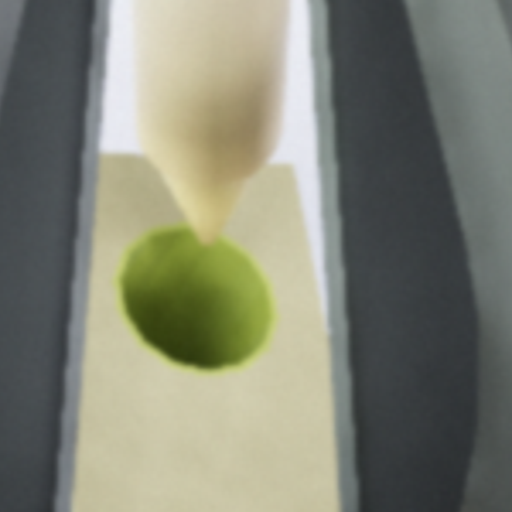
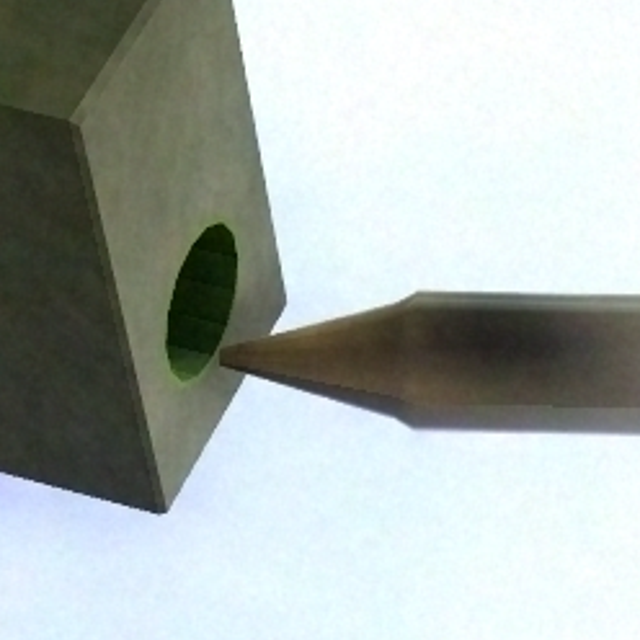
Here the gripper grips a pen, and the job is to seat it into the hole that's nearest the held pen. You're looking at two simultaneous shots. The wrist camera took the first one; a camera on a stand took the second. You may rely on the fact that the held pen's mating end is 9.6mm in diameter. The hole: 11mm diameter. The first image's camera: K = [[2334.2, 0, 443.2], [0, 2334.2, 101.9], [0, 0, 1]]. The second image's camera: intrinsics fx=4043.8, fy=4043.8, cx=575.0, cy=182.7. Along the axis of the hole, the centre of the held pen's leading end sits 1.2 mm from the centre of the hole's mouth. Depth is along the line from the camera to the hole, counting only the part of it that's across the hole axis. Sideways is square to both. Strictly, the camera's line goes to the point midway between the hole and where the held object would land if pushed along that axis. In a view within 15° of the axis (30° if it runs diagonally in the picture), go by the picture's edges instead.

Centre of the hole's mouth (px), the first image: (197, 298)
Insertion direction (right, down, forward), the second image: [-0.93, -0.22, 0.30]

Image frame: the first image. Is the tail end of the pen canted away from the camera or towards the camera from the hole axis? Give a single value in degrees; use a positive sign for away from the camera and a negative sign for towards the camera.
-10

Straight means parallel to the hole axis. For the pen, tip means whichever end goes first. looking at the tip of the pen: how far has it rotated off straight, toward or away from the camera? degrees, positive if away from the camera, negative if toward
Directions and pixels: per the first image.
+10°
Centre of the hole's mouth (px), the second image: (202, 302)
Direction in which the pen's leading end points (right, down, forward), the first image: [-0.09, 0.59, 0.80]
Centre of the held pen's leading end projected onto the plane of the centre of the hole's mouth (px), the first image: (201, 246)
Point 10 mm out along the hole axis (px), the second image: (338, 335)
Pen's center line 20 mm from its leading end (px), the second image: (515, 362)
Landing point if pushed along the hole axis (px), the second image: (204, 353)
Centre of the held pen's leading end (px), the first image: (207, 238)

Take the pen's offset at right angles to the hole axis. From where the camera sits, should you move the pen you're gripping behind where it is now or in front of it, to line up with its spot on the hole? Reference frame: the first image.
In front

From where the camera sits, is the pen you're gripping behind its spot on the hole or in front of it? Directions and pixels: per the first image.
Behind
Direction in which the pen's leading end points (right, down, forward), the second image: [-1.00, -0.02, 0.01]
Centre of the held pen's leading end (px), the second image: (219, 357)
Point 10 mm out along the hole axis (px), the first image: (251, 224)

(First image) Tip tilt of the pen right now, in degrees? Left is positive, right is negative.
-18°
